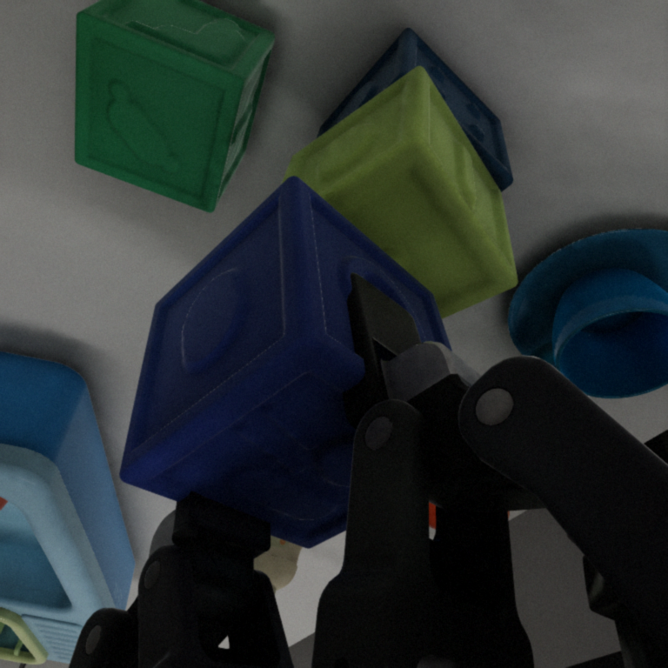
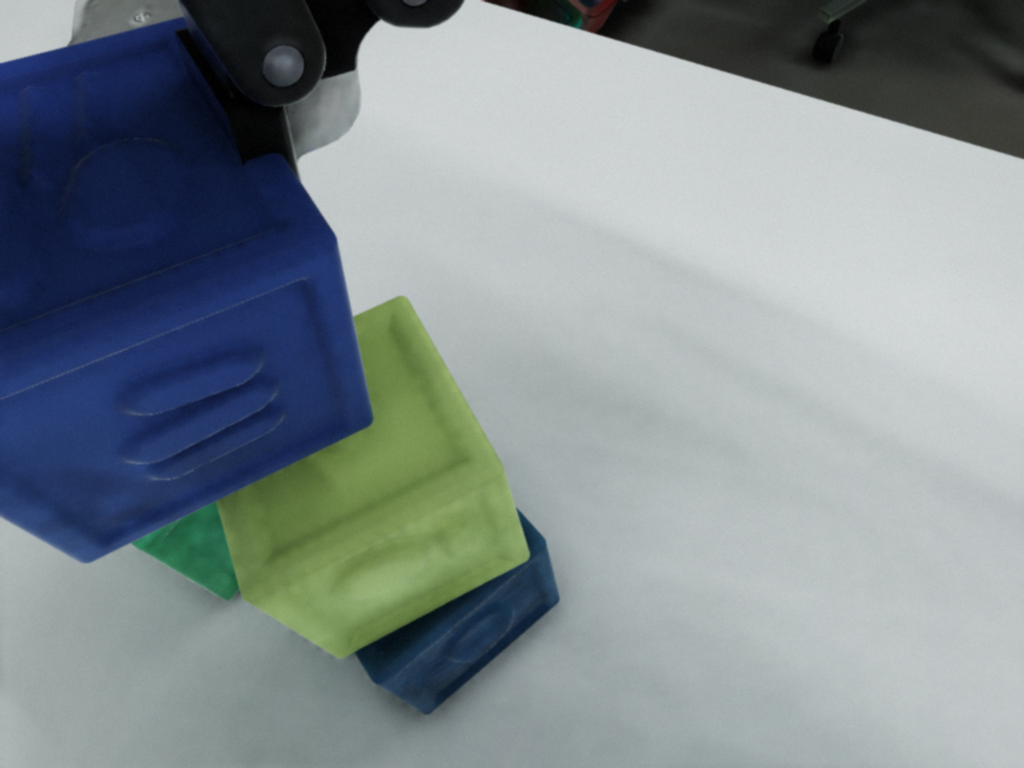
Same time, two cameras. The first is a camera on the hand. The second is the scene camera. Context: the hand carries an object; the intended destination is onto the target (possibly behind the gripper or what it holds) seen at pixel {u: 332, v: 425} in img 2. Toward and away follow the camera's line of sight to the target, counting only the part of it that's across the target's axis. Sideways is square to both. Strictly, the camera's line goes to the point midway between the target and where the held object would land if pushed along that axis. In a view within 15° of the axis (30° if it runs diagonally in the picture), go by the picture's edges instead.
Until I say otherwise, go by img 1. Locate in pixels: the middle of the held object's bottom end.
(296, 298)
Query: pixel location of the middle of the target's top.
(388, 264)
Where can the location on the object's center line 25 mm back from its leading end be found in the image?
(299, 366)
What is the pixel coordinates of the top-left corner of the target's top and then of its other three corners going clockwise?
(257, 241), (419, 135), (520, 287), (367, 355)
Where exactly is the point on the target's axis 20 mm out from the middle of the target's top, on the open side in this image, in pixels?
(384, 310)
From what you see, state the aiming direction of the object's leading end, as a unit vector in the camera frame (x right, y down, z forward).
[-0.08, -0.70, 0.71]
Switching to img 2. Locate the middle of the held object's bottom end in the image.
(188, 382)
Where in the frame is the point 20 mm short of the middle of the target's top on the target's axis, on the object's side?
(295, 371)
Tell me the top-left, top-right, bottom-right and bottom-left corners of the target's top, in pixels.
(183, 389), (404, 288), (505, 468), (239, 604)
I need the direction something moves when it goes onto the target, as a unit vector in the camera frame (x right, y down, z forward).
[0.12, 0.54, 0.83]
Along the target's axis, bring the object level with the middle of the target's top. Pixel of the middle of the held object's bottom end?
(226, 421)
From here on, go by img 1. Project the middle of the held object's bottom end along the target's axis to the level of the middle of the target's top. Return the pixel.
(305, 264)
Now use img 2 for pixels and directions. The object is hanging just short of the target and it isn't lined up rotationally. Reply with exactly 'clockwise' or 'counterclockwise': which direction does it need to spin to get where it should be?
clockwise
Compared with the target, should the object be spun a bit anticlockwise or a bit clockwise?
clockwise
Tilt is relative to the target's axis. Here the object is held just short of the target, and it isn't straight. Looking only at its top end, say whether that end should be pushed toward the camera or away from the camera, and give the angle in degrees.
Away from the camera, 10°
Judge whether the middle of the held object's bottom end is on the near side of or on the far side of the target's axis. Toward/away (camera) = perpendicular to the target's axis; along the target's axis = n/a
far side
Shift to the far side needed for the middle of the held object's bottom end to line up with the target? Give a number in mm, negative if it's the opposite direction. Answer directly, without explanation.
-18.0
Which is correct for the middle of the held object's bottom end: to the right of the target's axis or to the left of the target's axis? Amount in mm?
left, 16.1 mm
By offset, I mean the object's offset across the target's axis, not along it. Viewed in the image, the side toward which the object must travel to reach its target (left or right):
Right
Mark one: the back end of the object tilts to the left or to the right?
right
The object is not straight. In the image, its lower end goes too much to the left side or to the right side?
left
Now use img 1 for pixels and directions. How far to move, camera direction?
5.2 mm toward the camera.
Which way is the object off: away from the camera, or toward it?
away
